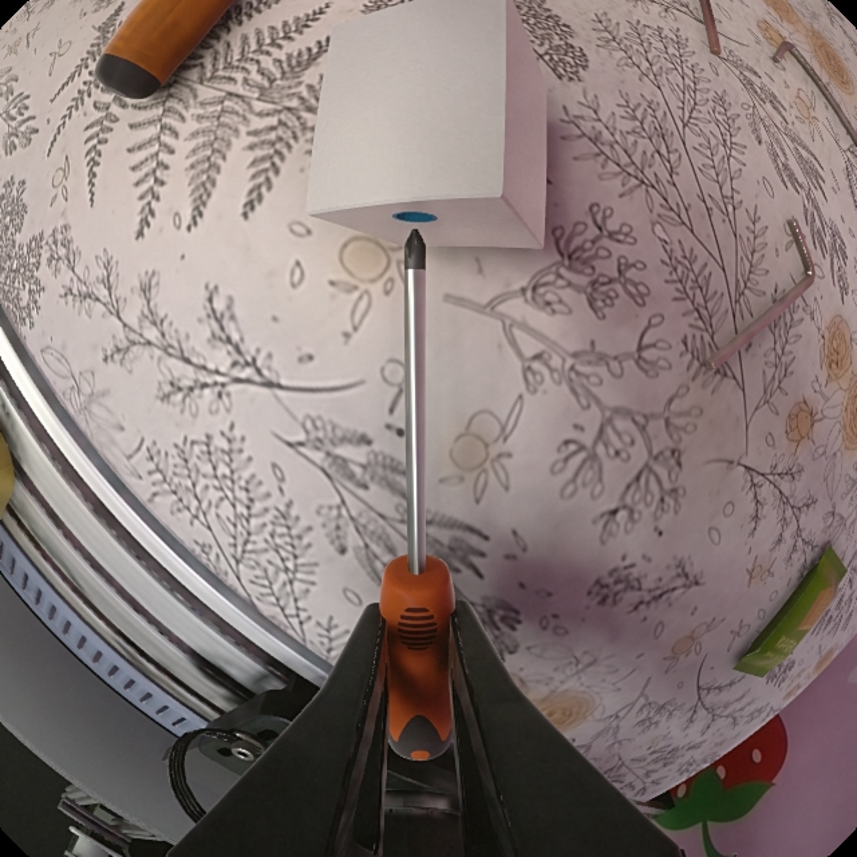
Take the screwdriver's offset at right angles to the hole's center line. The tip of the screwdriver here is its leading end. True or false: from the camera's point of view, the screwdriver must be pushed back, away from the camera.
False

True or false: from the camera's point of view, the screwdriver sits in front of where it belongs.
False

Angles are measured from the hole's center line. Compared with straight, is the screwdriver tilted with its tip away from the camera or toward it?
It's tilted with its tip toward the camera.

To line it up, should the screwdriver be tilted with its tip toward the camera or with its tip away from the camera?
Tilt it 2° with its tip away from the camera.

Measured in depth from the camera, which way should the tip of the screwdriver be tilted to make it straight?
Away from the camera

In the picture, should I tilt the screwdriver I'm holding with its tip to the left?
No

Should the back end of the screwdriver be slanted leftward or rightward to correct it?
It should be slanted leftward.
